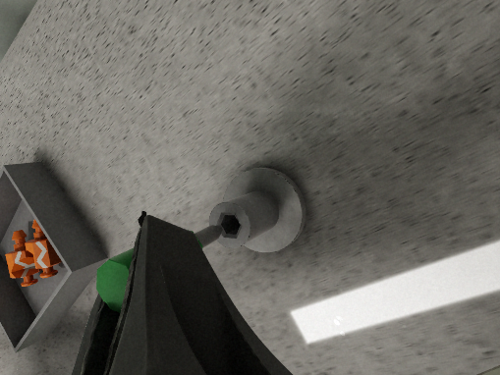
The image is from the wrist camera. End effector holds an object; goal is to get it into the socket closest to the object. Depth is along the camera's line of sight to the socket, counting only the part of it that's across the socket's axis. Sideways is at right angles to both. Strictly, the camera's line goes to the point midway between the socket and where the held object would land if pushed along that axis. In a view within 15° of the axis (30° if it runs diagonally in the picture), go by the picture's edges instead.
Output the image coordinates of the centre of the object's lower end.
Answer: (219, 229)
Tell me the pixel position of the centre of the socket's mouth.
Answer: (229, 225)
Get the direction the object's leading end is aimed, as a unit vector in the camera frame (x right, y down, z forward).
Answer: [0.50, -0.14, 0.85]
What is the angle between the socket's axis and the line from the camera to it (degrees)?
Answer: 32.2°
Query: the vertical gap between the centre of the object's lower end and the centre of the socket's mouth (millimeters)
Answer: 2.7 mm
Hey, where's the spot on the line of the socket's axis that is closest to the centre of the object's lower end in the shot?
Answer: (226, 226)
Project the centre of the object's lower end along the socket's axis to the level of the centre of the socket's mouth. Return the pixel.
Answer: (222, 227)
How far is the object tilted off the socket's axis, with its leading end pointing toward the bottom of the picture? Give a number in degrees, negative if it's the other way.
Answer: -2.3
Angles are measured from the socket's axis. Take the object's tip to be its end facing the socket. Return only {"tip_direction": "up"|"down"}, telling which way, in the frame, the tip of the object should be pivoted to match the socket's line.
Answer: {"tip_direction": "down"}
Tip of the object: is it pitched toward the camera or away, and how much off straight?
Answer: Away, 4.2°
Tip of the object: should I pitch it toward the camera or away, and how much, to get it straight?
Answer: Toward, 4.2°
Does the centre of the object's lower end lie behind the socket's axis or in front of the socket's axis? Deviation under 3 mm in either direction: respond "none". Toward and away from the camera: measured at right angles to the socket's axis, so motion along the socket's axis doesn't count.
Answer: Behind
